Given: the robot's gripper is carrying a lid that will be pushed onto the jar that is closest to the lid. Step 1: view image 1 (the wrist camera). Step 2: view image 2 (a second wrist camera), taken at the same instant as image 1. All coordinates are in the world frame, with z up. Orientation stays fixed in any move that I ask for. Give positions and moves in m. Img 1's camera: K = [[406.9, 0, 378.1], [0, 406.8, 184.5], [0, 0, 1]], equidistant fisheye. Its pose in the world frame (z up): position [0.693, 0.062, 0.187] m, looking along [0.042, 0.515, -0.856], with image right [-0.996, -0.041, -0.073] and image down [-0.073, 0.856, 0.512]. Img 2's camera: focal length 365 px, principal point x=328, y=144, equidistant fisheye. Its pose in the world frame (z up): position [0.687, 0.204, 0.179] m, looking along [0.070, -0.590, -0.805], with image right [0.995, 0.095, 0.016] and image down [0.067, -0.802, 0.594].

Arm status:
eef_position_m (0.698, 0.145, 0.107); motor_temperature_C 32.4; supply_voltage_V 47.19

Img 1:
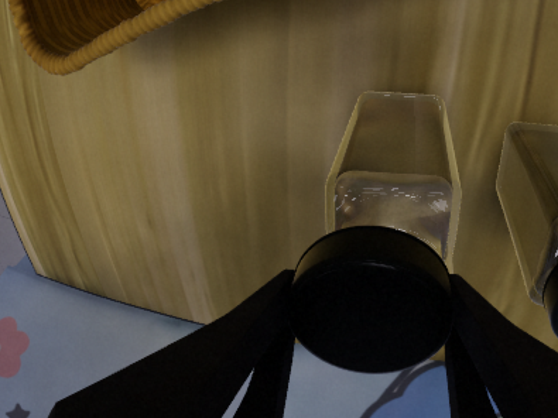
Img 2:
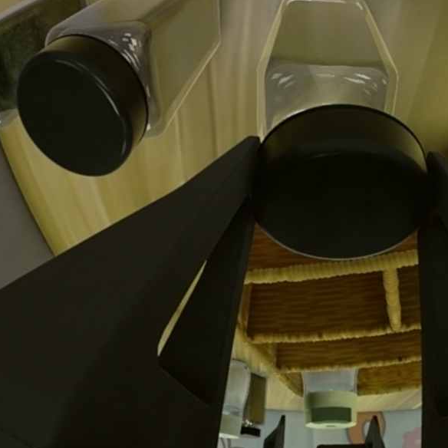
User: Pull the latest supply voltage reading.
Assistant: 47.19 V
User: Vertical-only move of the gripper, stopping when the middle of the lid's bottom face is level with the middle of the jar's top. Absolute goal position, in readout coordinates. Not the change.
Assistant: (0.698, 0.145, 0.103)
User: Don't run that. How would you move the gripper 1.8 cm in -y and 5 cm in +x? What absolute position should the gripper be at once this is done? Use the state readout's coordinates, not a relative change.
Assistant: (0.748, 0.127, 0.107)
